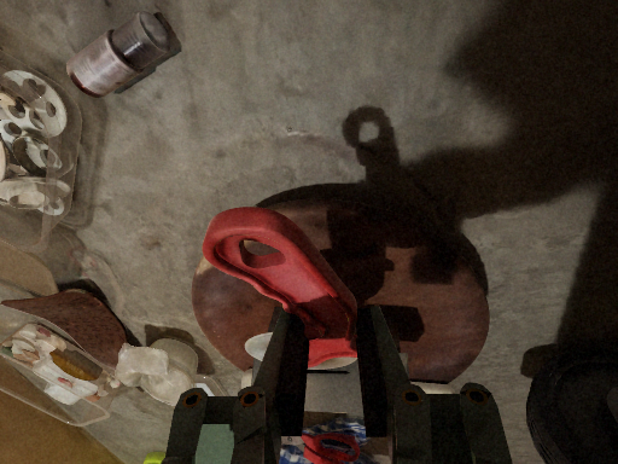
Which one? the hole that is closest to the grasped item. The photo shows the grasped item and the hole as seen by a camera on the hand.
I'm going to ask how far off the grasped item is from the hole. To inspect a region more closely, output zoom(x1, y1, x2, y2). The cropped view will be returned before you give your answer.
zoom(150, 94, 520, 464)
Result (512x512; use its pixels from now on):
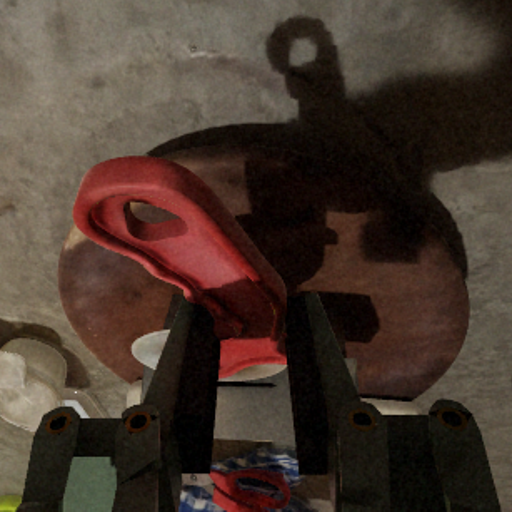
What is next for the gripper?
Tilt the grasped item's back end 15 deg toward the bottom of the picture, pivoting on its leading end. Move the grasped item 1 mm to the right and 1 mm toward the bottom of the picture. Then push it straight in.
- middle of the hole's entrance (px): x=219, y=383
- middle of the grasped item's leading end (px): x=215, y=380
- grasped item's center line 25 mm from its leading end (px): x=211, y=366
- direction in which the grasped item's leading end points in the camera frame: [0.08, 0.61, 0.79]
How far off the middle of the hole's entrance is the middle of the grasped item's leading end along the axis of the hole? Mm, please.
Unclear when looking along the axis: roughly 0 to 25 mm. A side view would help.
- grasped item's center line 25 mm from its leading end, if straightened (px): x=211, y=380
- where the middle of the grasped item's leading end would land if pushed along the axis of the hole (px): x=216, y=380
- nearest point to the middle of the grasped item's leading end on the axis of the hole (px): x=218, y=383
